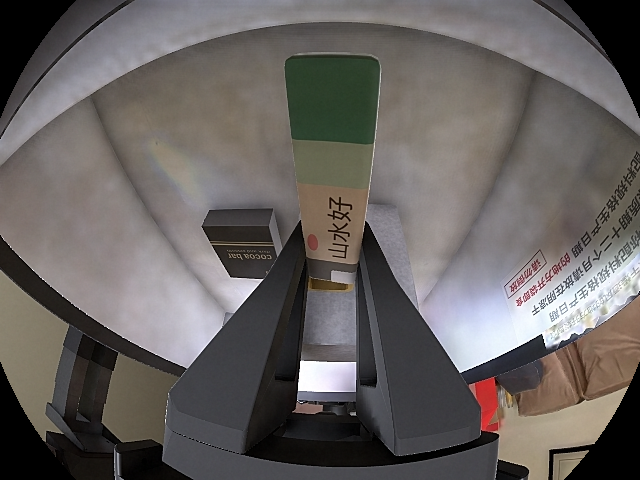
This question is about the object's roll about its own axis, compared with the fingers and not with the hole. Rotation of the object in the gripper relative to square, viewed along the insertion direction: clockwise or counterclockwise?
Clockwise
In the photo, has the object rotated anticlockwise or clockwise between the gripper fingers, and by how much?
It has rotated 7.7° clockwise between the fingers.
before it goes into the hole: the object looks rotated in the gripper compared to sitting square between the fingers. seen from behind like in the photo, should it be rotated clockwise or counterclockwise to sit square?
counterclockwise
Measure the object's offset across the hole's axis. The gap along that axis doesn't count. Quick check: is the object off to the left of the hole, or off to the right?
It's off to the right.
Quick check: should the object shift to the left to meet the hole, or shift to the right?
It should shift to the left.
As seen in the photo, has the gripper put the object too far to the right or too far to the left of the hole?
It has put it too far to the right.
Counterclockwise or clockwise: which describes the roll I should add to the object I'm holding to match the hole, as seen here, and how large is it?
Counterclockwise, 8.8°.
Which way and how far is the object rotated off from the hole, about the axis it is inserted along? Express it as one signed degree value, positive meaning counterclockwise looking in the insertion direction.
-8.8°
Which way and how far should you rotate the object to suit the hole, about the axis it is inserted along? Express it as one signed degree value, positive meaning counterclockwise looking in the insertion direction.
+8.8°
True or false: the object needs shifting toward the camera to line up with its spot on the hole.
False
